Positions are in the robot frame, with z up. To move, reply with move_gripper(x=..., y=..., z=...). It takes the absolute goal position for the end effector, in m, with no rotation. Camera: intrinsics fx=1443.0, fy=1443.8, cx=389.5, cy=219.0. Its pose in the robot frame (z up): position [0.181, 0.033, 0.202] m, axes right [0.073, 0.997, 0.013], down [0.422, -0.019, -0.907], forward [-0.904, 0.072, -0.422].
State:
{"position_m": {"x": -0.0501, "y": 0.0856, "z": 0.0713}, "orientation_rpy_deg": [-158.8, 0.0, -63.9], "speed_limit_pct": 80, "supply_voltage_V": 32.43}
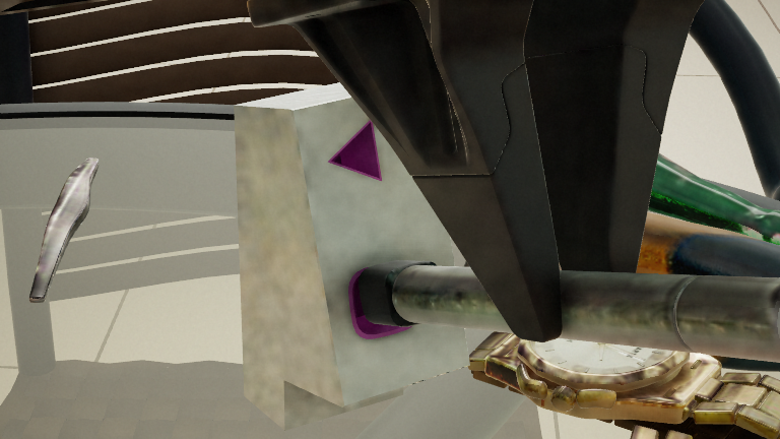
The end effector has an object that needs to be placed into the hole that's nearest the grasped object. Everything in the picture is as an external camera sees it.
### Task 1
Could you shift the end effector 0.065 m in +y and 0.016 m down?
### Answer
move_gripper(x=-0.0501, y=0.1506, z=0.0553)
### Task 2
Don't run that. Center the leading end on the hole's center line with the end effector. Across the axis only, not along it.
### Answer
move_gripper(x=-0.0495, y=0.0856, z=0.0694)
